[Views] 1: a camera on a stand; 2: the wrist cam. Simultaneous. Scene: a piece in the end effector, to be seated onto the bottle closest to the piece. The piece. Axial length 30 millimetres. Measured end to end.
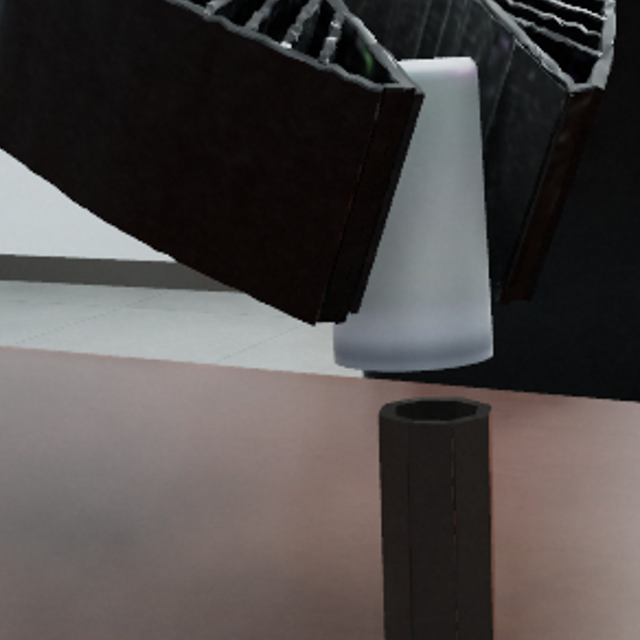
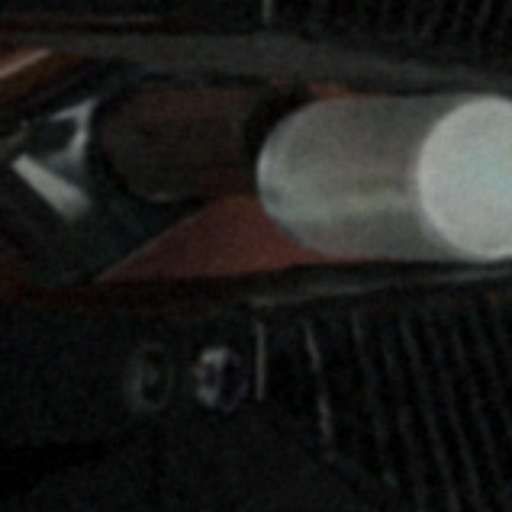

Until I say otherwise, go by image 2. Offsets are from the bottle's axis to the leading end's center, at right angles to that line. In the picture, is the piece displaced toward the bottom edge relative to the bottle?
Yes
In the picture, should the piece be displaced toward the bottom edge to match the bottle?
No
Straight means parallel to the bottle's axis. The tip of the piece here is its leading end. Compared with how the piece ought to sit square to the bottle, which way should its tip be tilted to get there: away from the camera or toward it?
Toward it
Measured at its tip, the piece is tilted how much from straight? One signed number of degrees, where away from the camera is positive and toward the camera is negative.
+3°
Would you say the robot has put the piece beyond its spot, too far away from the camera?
Yes
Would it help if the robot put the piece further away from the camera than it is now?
No
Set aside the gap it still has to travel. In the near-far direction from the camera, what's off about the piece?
It's too far from the camera.
